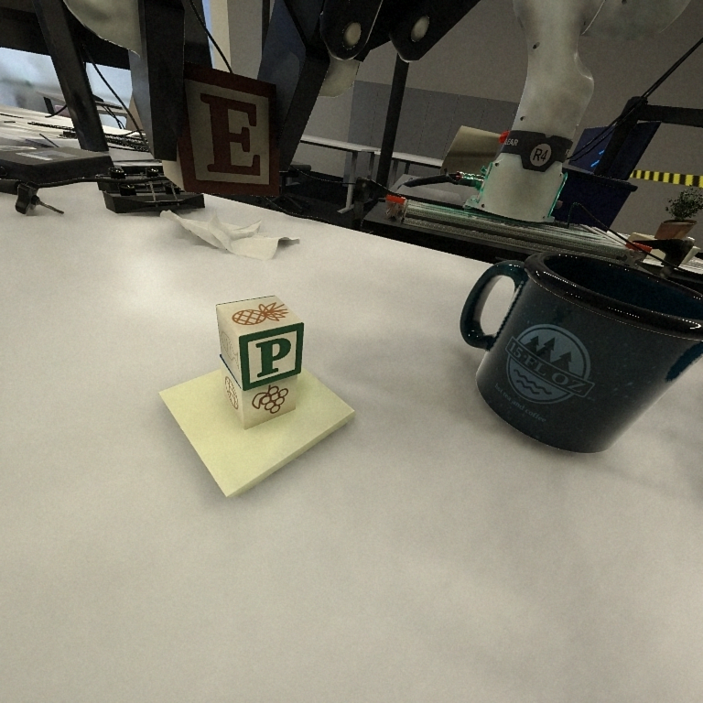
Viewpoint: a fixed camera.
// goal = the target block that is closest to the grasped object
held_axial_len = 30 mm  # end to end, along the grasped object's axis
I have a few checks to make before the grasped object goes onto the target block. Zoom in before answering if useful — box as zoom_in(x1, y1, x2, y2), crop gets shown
zoom_in(30, 0, 460, 430)
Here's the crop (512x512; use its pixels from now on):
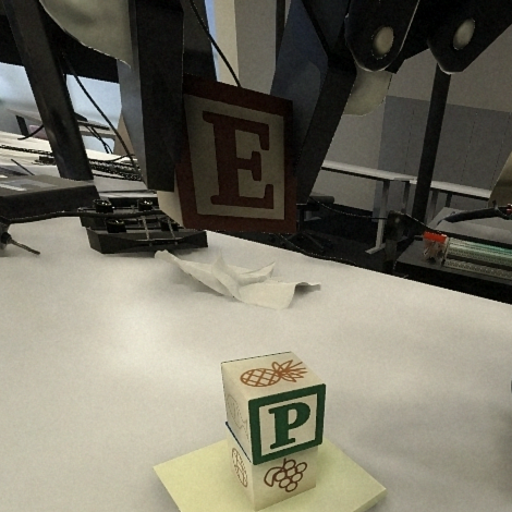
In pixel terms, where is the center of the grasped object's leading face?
(227, 221)
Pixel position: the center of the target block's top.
(273, 372)
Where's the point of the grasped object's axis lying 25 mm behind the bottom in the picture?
(218, 111)
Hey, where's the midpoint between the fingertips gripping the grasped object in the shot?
(223, 169)
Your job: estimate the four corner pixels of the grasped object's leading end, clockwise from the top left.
(158, 209), (258, 216), (296, 234), (184, 229)
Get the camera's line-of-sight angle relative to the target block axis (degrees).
60.7°
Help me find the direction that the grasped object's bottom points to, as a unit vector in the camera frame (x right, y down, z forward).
[-0.14, 0.82, 0.55]
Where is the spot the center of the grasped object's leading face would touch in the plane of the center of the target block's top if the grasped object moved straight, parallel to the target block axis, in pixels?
(240, 373)
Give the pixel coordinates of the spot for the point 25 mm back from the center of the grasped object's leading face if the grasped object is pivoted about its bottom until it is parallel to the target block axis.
(217, 111)
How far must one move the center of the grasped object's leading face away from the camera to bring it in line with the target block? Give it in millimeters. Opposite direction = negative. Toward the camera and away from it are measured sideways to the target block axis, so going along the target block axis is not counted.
0.2
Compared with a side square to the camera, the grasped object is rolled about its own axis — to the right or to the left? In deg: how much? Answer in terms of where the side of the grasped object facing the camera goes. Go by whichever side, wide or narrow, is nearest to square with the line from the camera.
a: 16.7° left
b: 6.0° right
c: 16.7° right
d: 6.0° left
c
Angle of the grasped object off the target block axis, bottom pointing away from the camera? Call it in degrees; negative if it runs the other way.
-1.4
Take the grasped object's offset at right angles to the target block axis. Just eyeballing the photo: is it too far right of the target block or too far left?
It's too far left.
